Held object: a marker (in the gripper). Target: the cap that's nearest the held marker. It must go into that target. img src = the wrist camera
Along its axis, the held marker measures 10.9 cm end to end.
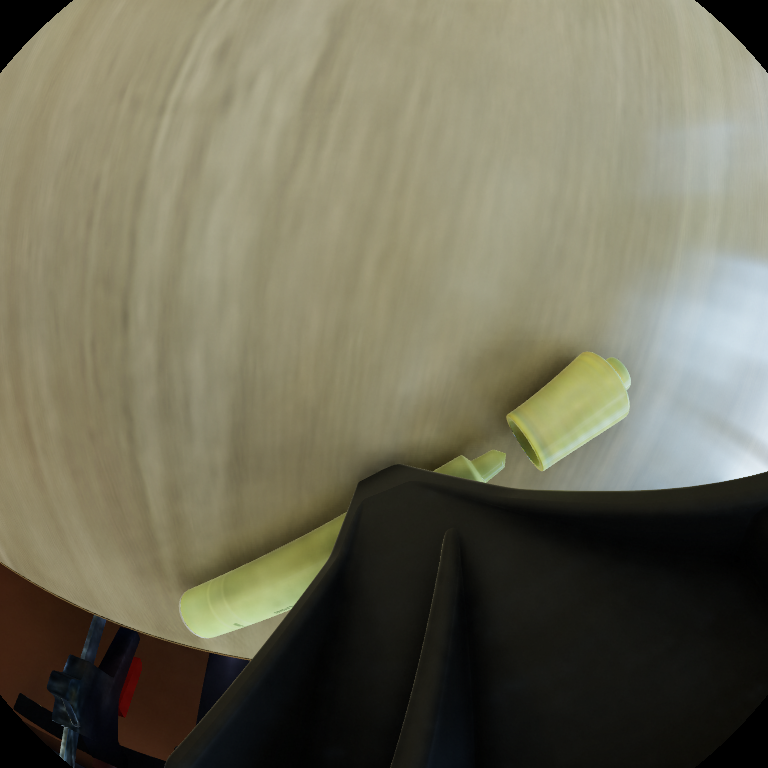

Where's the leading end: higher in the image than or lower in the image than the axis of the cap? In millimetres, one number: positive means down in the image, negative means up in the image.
-0.5
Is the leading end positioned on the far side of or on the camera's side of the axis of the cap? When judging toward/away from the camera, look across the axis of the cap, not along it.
Far side
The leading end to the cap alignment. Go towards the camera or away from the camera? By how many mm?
Towards, 3.6 mm
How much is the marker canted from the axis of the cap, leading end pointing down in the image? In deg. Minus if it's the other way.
-1.3
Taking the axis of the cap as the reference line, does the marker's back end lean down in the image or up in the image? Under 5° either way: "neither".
neither
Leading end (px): (505, 453)
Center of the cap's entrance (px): (524, 443)
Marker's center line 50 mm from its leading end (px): (335, 555)
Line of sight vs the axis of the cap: 81.2°
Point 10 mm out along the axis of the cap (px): (488, 467)
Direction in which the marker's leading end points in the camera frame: [0.83, -0.56, -0.08]
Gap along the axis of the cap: 4.5 mm
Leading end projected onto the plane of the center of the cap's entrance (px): (521, 442)
